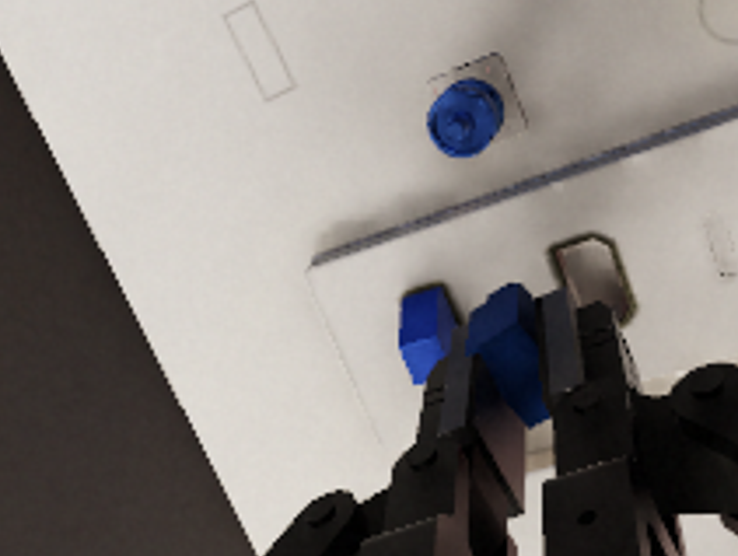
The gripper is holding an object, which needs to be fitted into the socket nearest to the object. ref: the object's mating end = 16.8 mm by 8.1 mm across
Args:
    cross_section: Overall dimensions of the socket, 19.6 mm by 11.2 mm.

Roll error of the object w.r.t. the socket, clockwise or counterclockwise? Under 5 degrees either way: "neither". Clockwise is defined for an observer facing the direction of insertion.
counterclockwise
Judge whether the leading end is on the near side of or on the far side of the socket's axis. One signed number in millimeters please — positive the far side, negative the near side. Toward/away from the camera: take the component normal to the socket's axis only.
4.8
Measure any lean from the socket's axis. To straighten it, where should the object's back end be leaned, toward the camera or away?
It should be leaned toward the camera.
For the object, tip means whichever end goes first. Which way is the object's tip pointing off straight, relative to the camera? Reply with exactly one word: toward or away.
toward
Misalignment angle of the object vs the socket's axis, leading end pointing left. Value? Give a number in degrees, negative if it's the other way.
5
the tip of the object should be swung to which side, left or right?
right
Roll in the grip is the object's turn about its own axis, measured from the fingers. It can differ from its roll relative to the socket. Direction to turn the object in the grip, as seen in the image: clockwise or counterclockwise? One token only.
clockwise
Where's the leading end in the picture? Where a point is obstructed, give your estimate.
(524, 314)
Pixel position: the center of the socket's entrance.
(593, 284)
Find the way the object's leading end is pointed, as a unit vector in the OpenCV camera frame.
[0.07, -0.46, 0.89]
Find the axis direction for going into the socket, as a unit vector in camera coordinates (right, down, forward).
[0.15, -0.35, 0.93]
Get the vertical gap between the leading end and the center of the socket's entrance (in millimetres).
11.5 mm
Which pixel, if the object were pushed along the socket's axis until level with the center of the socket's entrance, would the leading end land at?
(528, 296)
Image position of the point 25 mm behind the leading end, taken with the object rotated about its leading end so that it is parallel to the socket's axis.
(514, 361)
